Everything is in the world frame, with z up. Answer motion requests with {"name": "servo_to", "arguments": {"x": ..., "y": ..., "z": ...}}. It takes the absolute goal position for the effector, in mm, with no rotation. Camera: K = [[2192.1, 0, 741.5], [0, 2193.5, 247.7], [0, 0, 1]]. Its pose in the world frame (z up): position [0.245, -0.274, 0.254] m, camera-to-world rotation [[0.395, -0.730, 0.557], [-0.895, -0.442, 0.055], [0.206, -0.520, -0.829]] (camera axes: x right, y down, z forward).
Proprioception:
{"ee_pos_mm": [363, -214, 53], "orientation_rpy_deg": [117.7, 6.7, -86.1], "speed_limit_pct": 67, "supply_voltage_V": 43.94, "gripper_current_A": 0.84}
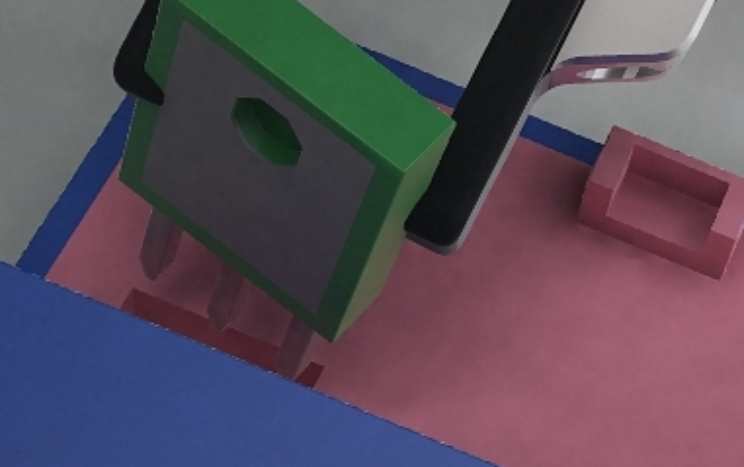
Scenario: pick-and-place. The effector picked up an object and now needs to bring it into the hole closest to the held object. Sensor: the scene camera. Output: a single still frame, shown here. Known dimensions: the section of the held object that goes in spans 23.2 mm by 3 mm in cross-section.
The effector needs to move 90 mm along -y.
{"name": "servo_to", "arguments": {"x": 363, "y": -304, "z": 53}}

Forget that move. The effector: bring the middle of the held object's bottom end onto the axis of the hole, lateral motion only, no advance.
{"name": "servo_to", "arguments": {"x": 363, "y": -214, "z": 53}}

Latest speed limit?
67%
